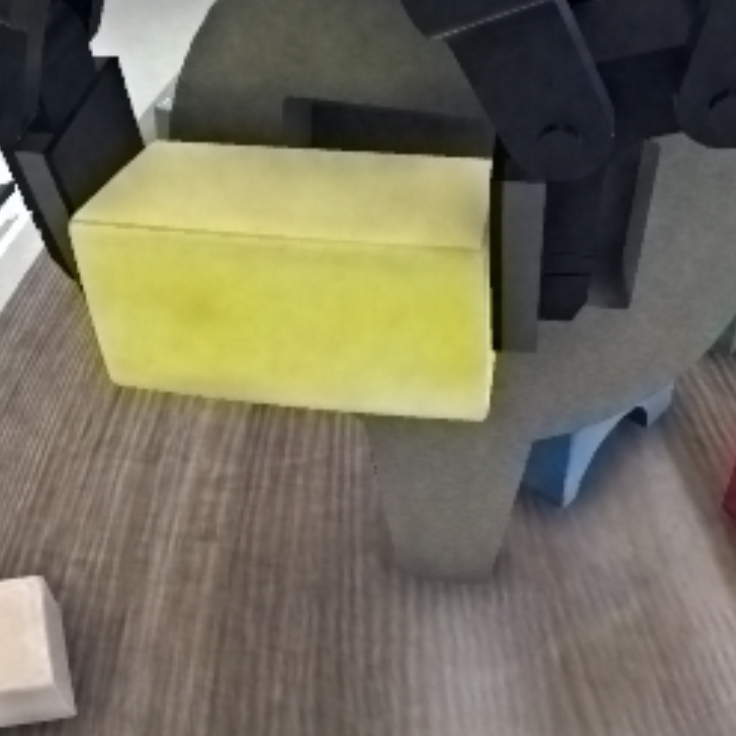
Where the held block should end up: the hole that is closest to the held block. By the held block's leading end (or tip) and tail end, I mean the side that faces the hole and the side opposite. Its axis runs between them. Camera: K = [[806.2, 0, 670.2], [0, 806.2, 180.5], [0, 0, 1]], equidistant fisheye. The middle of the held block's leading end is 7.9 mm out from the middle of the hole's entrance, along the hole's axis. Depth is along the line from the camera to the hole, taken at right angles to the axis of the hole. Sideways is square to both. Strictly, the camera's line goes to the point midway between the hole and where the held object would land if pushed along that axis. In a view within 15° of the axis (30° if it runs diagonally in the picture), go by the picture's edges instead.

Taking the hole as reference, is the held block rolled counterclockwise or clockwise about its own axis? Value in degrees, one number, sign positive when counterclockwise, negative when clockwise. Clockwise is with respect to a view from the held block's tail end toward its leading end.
+4.0
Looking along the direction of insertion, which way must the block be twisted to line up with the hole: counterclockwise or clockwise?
clockwise
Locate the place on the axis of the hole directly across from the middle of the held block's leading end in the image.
(457, 231)
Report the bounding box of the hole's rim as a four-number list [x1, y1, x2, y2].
[283, 95, 663, 310]
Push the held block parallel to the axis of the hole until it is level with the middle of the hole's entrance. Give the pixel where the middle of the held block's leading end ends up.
(336, 205)
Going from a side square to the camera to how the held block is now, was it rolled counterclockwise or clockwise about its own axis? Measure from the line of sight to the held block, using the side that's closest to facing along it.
counterclockwise
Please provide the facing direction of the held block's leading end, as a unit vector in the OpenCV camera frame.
[-0.13, -0.44, 0.89]
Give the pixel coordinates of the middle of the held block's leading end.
(326, 226)
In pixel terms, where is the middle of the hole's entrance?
(461, 209)
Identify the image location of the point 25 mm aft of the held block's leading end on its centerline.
(284, 313)
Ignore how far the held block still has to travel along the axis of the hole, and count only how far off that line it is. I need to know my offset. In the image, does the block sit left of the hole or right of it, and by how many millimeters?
Left of it, 21 mm
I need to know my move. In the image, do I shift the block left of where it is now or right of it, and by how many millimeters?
Right of it, 21 mm
